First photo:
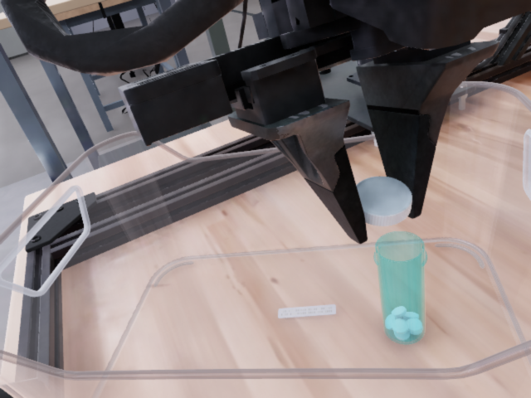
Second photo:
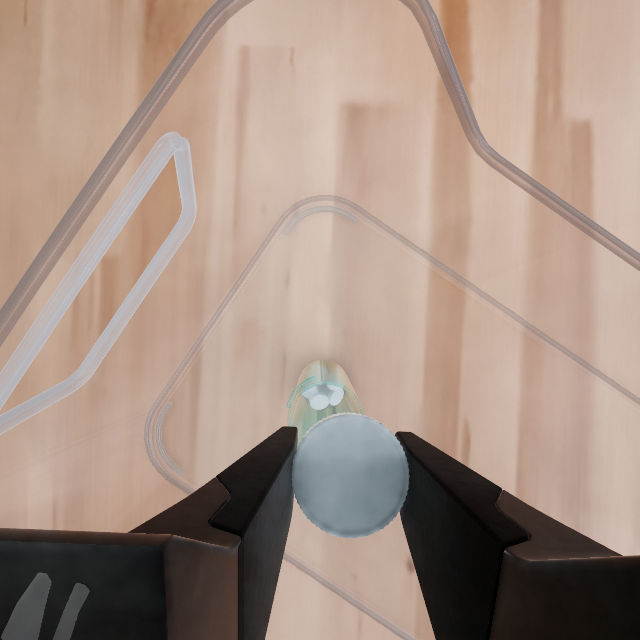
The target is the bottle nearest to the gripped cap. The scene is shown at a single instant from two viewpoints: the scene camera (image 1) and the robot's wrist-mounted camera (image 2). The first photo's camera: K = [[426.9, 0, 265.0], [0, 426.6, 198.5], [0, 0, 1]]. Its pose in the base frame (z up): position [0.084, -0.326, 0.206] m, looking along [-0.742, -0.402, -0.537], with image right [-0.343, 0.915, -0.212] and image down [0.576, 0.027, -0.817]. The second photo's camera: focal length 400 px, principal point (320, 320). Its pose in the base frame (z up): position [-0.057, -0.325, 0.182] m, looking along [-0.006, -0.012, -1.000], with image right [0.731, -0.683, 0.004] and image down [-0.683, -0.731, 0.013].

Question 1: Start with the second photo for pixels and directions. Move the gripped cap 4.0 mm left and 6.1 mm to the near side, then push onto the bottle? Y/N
No. Swing the gripped cap's rear end 11° to the far side, pivoting on its leading end. Then make that move, and guide it straight on.
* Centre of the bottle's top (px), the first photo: (399, 245)
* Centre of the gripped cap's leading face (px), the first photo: (380, 205)
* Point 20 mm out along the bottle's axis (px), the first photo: (397, 212)
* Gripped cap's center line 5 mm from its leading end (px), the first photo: (381, 197)
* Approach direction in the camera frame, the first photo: [0.21, 0.82, 0.54]
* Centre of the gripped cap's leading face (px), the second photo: (348, 469)
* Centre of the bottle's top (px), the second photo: (326, 420)
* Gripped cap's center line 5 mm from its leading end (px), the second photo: (350, 473)
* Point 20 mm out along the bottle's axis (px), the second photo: (327, 441)
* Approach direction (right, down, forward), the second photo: [0.00, -0.01, 1.00]
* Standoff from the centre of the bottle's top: 23.5 mm
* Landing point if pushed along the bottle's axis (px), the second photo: (342, 438)
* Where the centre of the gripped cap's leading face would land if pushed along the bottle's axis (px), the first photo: (383, 244)
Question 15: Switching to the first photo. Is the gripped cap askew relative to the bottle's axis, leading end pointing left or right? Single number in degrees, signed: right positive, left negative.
-7
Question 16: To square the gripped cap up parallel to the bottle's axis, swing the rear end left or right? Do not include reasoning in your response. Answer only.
Left
